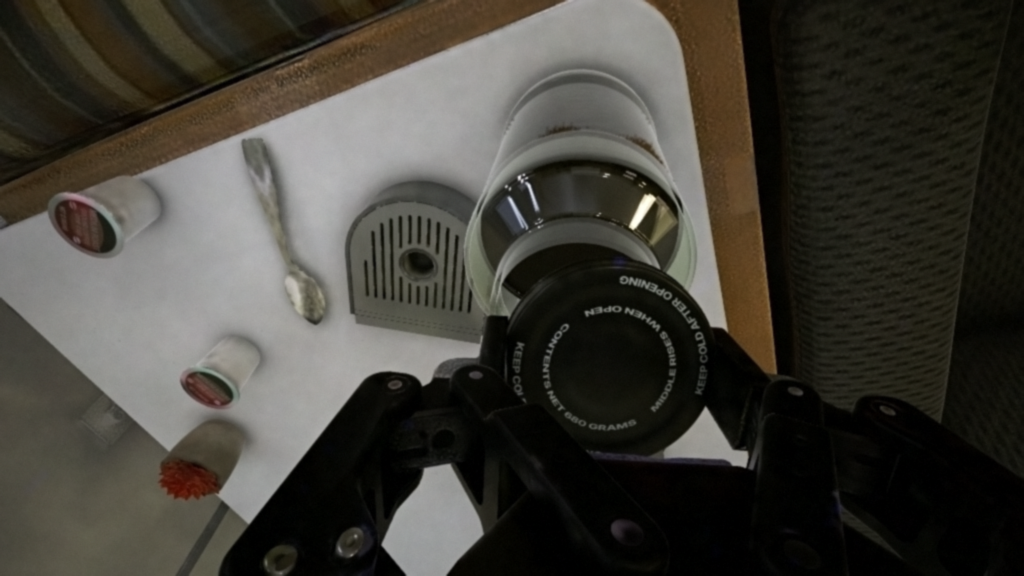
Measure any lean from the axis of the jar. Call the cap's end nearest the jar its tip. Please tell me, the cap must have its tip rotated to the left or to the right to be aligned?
To the right.
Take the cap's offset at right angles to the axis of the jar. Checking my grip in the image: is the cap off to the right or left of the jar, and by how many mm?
Right, 8 mm
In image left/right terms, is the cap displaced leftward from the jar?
No
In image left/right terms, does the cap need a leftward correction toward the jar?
Yes
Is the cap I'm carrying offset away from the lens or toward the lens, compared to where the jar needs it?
It's offset away from the lens.
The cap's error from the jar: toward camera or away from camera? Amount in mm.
Away from camera, 8 mm.
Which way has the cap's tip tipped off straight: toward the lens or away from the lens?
Away from the lens, by 21°.
